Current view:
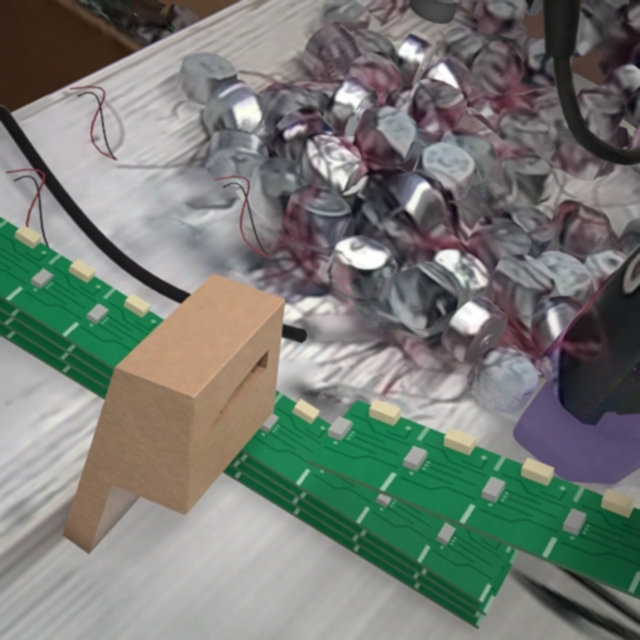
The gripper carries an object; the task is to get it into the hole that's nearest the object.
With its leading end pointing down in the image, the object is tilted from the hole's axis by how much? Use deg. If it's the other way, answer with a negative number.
-0.5

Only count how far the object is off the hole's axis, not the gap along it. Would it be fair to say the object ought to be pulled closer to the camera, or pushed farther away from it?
pushed

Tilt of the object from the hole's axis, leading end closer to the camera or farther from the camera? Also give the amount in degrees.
farther, 1.6°
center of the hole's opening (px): (240, 389)
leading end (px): (332, 427)
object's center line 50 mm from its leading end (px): (502, 494)
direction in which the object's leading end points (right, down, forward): [-0.89, -0.32, 0.33]
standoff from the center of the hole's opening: 30 mm
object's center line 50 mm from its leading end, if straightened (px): (504, 493)
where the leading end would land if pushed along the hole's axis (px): (234, 390)
